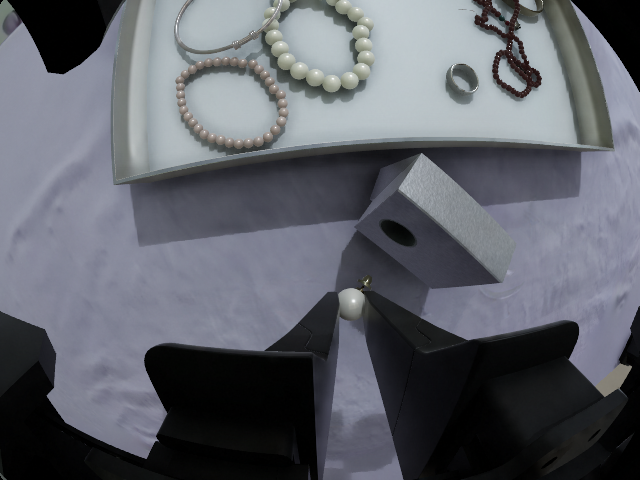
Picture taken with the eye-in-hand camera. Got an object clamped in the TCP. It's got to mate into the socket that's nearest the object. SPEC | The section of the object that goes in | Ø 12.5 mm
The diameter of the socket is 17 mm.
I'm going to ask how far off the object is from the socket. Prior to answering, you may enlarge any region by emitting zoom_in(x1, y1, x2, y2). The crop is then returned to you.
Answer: zoom_in(290, 170, 470, 350)
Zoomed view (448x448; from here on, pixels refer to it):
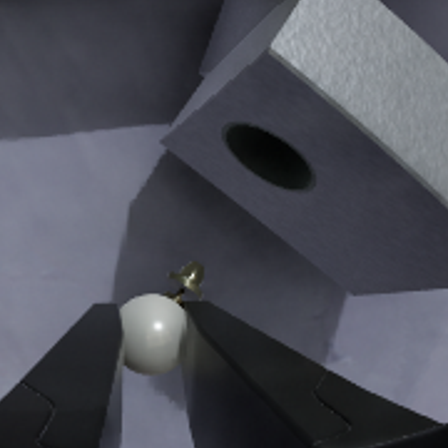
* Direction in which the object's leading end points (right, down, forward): [0.58, -0.77, 0.26]
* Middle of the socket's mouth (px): x=268, y=158
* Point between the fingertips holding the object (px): x=142, y=332
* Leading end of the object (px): x=199, y=264
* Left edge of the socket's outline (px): x=226, y=131
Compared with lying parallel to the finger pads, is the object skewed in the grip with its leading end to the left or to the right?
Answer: Right
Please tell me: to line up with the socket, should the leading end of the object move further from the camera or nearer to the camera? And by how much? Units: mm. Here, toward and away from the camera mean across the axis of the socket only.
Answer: Nearer, 2.7 mm
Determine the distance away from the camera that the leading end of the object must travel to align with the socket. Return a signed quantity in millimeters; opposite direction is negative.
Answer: -2.7
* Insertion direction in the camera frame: [0.58, -0.77, 0.25]
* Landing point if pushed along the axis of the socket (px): x=264, y=163
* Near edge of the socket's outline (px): x=280, y=139
